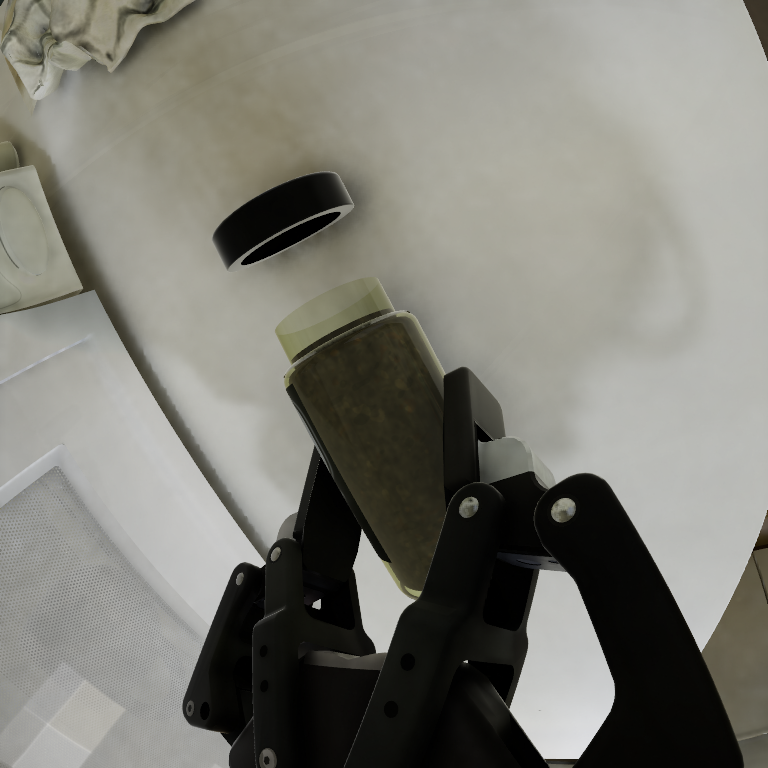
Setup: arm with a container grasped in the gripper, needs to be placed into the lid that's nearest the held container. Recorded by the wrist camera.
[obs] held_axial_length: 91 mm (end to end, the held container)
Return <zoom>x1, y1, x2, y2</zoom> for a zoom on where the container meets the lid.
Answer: <zoom>180, 130, 610, 560</zoom>
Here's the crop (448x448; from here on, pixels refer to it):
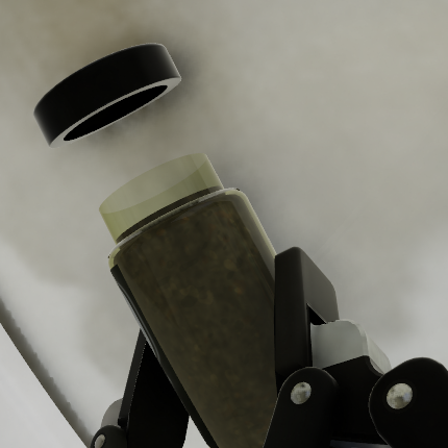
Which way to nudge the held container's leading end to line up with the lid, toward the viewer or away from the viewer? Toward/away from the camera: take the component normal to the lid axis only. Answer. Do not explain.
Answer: away
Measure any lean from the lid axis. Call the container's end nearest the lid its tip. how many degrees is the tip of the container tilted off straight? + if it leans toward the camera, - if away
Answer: -15°
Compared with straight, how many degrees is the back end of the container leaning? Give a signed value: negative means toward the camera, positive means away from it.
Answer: -15°
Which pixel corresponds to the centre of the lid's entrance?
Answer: [115, 113]
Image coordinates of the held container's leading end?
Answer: [153, 184]
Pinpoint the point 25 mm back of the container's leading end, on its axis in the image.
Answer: [193, 261]
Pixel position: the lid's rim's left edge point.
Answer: [64, 141]
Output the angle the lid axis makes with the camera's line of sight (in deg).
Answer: 82
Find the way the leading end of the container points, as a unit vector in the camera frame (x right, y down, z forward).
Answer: [-0.46, -0.89, -0.03]
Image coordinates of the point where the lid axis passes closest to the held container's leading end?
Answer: [151, 183]
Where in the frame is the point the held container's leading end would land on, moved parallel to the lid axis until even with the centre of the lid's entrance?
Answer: [114, 109]
